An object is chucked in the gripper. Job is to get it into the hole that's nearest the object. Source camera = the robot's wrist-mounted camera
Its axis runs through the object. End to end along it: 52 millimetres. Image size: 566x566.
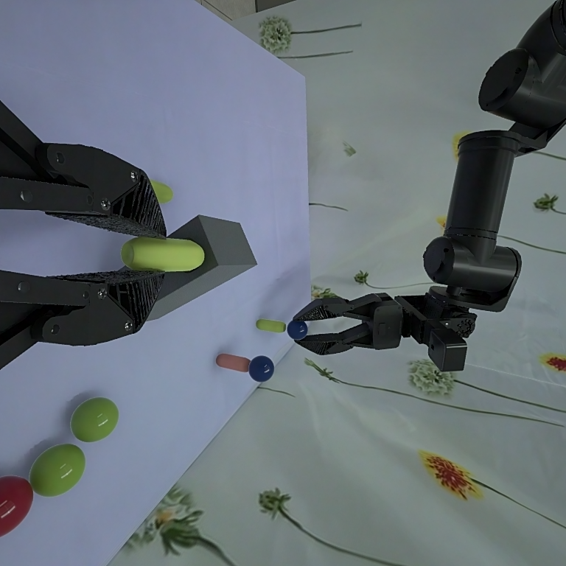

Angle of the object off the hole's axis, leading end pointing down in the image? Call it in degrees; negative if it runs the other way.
0

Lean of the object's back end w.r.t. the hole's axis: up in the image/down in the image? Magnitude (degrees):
0°

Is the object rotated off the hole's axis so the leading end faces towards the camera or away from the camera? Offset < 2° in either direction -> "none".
Towards

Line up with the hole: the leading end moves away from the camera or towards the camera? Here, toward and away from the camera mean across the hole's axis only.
Away
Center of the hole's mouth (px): [187, 255]
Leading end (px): [197, 255]
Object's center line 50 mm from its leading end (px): [130, 254]
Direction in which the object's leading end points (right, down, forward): [0.52, -0.05, 0.85]
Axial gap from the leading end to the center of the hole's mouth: 1.0 mm
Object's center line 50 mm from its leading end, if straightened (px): [138, 254]
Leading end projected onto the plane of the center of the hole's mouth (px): [198, 255]
